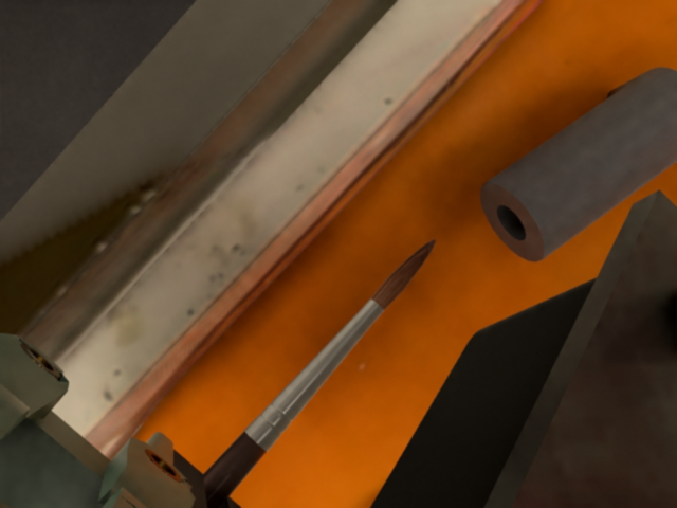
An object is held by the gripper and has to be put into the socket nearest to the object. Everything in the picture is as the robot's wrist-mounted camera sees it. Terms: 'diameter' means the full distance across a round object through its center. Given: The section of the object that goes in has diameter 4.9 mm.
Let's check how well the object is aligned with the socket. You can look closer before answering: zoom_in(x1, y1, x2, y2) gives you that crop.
zoom_in(320, 60, 590, 330)
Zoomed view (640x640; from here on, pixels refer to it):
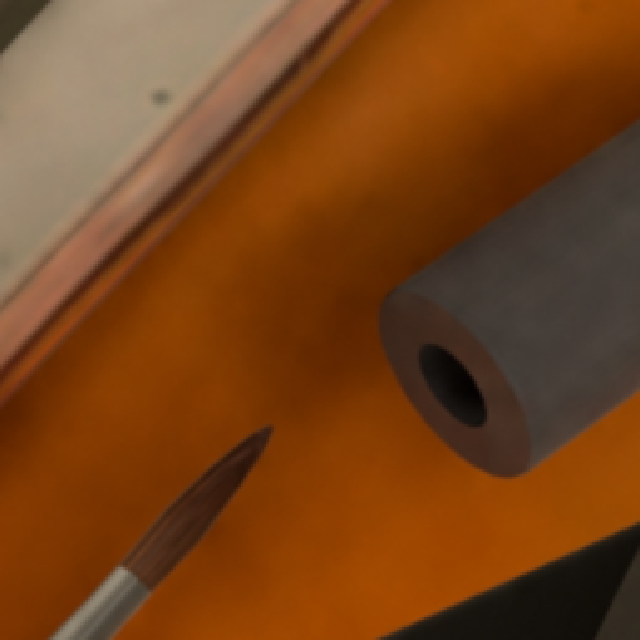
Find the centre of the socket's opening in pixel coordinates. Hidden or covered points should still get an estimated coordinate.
(452, 385)
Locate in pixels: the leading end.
(271, 426)
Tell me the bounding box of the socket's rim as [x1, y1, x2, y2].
[418, 343, 486, 427]
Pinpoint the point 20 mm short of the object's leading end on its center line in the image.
(123, 592)
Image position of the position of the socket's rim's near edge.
(470, 374)
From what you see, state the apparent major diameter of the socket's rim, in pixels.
99 px
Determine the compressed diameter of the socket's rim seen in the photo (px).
41 px
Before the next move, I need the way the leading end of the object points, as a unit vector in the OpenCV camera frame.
[0.67, -0.72, 0.18]
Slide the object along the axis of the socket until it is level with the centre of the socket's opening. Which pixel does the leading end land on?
(409, 330)
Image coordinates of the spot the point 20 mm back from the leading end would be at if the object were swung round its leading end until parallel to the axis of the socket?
(90, 552)
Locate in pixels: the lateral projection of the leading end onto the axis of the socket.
(313, 483)
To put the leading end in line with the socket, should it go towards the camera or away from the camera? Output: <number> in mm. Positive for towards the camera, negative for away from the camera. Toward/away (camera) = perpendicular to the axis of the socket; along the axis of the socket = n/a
0.3
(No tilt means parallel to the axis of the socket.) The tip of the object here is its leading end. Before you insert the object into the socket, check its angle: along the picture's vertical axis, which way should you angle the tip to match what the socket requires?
Down
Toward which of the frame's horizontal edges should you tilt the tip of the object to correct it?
Toward the bottom edge
